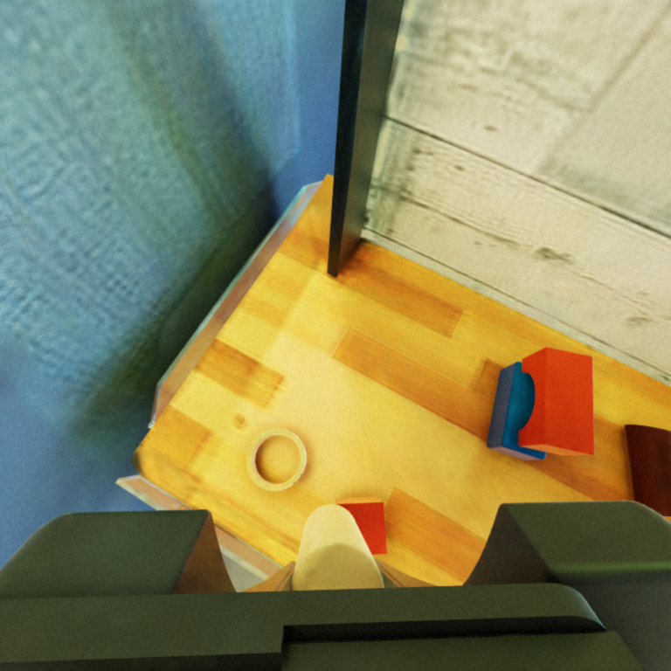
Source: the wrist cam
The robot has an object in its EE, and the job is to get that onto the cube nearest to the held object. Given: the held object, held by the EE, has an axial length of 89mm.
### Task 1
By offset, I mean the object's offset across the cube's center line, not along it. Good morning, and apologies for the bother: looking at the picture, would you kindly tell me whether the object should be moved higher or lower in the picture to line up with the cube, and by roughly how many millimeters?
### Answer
Lower, by 2.0 mm

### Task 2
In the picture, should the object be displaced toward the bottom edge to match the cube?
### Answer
Yes

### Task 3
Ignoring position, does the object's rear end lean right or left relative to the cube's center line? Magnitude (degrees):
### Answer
Right, 1°

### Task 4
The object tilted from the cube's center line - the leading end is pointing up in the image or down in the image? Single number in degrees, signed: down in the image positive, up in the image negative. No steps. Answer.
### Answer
-1

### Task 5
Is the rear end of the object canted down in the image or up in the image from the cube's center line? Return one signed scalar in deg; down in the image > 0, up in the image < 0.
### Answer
1

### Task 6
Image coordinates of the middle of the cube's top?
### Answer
x=361, y=528

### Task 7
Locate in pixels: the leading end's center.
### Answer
x=330, y=533

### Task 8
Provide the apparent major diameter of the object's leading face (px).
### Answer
61 px

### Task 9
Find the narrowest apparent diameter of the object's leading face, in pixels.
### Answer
54 px

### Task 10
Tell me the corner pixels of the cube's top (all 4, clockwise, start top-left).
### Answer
x=336, y=503, x=384, y=501, x=387, y=554, x=338, y=556

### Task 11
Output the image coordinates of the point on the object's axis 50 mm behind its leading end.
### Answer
x=333, y=560

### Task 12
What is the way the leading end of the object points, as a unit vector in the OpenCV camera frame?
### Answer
[-0.04, 0.30, 0.95]

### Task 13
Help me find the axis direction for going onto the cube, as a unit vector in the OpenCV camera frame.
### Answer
[-0.03, 0.32, 0.95]

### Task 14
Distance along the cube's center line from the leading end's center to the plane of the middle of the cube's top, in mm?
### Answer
Hard to tell when looking along the axis: about 7 to 33 mm. A side view would help.

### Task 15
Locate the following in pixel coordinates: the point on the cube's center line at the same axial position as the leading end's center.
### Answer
x=366, y=537

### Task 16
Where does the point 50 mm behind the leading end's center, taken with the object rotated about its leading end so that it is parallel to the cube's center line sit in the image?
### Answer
x=332, y=557

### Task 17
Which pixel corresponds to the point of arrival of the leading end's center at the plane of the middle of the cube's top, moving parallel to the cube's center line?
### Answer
x=330, y=525
